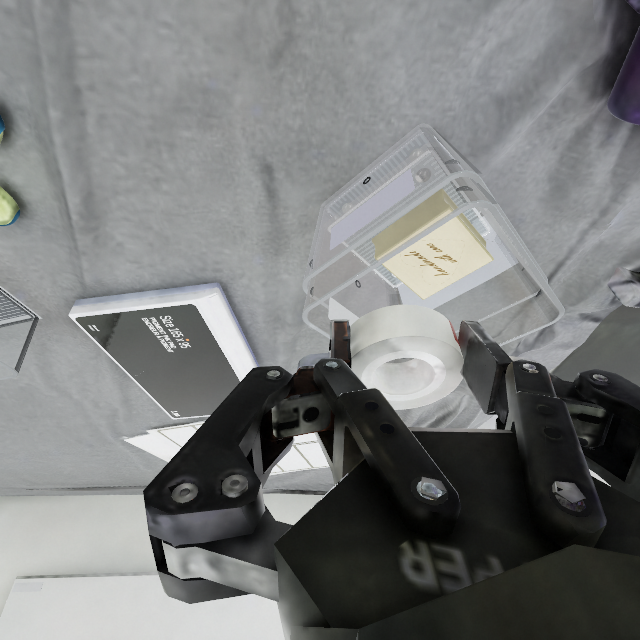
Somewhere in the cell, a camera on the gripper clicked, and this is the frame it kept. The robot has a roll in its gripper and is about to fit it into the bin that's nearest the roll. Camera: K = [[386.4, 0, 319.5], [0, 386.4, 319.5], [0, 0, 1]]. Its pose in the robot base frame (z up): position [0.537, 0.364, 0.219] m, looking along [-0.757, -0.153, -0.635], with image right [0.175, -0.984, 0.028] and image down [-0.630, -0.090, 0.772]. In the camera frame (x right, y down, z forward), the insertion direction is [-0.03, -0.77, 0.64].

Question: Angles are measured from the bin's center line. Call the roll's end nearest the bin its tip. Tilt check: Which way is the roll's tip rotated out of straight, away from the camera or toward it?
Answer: The tip is rotated 6° away from the camera.
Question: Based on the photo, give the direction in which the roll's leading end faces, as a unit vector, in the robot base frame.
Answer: [-0.09, -0.05, -0.99]
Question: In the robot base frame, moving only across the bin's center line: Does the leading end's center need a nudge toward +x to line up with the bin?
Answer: Yes
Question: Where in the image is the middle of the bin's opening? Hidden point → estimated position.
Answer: (434, 316)
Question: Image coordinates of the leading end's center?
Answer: (397, 344)
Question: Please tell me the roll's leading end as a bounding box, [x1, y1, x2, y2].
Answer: [341, 304, 454, 378]
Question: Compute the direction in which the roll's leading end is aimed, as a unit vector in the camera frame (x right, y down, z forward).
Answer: [0.01, -0.71, 0.71]
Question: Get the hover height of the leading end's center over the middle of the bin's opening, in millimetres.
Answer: 16.1
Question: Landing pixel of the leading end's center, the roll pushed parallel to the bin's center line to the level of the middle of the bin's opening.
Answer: (392, 318)
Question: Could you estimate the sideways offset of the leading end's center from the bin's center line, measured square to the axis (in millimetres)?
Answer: 20.9
